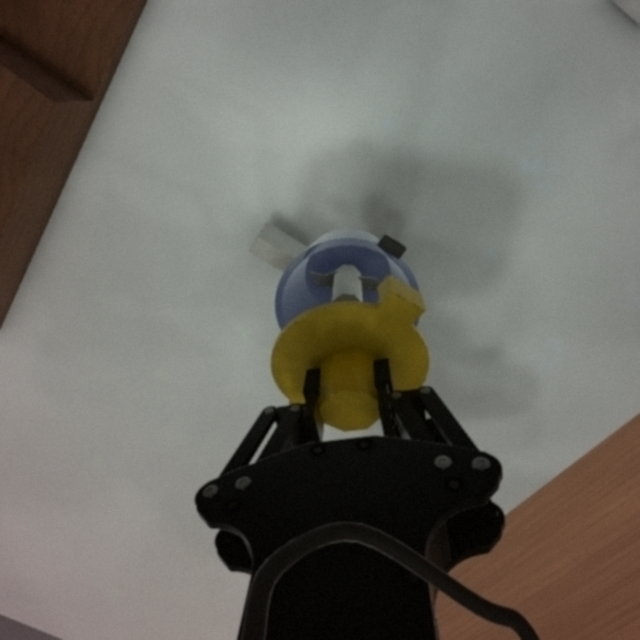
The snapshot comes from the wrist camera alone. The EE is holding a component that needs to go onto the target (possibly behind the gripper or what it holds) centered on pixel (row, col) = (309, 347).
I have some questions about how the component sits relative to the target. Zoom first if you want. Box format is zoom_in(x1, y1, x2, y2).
zoom_in(170, 210, 460, 500)
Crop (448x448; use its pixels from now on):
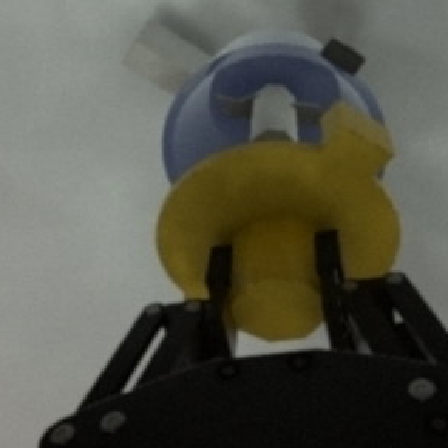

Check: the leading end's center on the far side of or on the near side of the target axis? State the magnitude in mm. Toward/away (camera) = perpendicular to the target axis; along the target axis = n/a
15.6 mm to the far side

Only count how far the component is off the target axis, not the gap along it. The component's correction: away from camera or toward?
Toward the camera.

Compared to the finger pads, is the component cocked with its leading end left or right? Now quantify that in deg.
0.1° left

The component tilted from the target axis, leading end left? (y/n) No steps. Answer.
Yes

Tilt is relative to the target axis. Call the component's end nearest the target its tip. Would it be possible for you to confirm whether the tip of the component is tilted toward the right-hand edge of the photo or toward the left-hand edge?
It is tilted toward the left-hand edge.

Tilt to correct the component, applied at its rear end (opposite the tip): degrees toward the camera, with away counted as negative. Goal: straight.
12.3°
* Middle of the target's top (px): (274, 154)
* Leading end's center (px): (276, 216)
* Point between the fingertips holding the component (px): (279, 261)
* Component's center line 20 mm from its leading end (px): (277, 266)
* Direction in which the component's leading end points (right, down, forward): [0.03, -0.62, 0.78]
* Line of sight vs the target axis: 25.0°
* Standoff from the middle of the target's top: 10.6 mm
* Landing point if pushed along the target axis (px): (276, 199)
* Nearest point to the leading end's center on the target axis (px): (274, 169)
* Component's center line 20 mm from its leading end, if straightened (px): (275, 254)
